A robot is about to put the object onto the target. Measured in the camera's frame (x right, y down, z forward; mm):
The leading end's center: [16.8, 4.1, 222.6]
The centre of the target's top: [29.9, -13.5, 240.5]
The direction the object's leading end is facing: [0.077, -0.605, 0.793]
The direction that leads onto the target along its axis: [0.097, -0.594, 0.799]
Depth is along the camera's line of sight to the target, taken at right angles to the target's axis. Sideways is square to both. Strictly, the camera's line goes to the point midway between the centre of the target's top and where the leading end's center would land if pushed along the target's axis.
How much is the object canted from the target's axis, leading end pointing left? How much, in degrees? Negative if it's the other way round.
1

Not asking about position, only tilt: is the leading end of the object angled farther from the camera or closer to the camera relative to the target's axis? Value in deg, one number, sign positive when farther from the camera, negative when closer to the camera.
-1

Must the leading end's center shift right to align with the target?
Yes

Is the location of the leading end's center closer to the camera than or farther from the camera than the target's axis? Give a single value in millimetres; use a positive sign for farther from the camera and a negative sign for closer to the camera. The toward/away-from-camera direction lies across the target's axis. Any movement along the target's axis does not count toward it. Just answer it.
3
